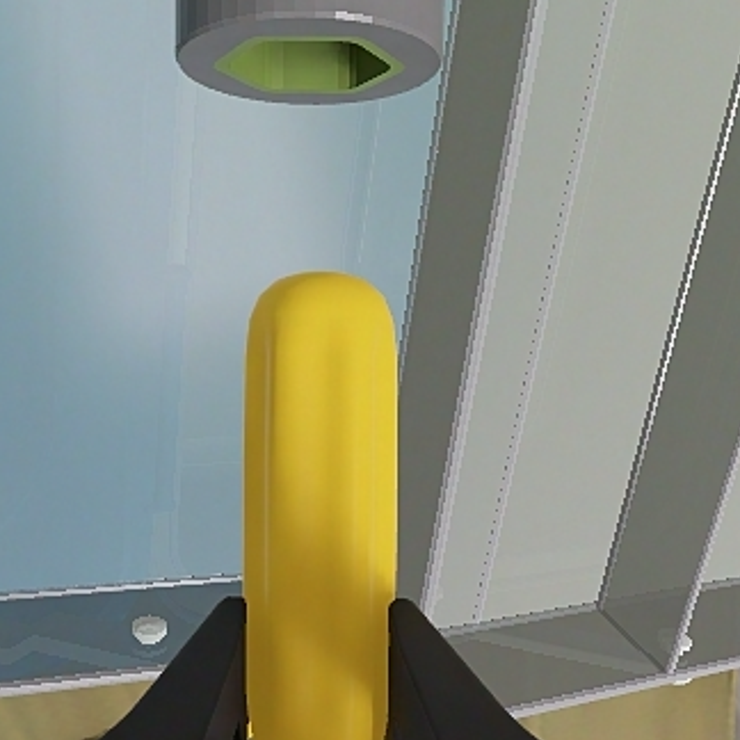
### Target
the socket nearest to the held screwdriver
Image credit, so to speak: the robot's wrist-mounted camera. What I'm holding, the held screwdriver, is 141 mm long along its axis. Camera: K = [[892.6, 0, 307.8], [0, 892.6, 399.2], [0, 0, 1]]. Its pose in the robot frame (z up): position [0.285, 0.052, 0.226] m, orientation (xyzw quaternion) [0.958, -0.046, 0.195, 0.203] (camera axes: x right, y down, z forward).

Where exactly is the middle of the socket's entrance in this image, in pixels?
x=309, y=67
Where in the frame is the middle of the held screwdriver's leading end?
x=321, y=274
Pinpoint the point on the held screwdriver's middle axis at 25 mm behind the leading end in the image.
x=319, y=480
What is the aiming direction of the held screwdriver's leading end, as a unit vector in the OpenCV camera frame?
[0.01, -1.00, 0.01]
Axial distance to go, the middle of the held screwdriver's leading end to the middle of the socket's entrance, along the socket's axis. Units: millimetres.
25.0 mm
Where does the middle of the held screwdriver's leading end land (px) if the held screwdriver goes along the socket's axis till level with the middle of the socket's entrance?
x=323, y=65
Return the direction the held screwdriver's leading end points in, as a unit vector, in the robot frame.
[0.18, 0.91, -0.38]
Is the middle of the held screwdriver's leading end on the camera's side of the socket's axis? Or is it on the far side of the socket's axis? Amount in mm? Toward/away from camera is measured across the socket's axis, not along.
0.7 mm to the camera's side
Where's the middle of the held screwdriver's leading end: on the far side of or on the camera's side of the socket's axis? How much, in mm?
0.7 mm to the camera's side
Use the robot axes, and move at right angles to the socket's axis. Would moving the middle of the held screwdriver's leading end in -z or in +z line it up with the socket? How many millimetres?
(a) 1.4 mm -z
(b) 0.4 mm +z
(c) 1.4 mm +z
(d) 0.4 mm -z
a
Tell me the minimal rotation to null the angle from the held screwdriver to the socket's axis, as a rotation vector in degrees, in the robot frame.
[3, 0, 1]
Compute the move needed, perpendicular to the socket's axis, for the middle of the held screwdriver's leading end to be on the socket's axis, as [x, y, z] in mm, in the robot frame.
[-1.4, -0.2, -1.4]
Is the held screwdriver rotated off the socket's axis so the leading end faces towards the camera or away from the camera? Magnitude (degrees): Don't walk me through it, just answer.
3 degrees away
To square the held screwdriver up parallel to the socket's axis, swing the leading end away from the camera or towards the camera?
Towards
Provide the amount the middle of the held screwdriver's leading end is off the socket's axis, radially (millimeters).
1.9
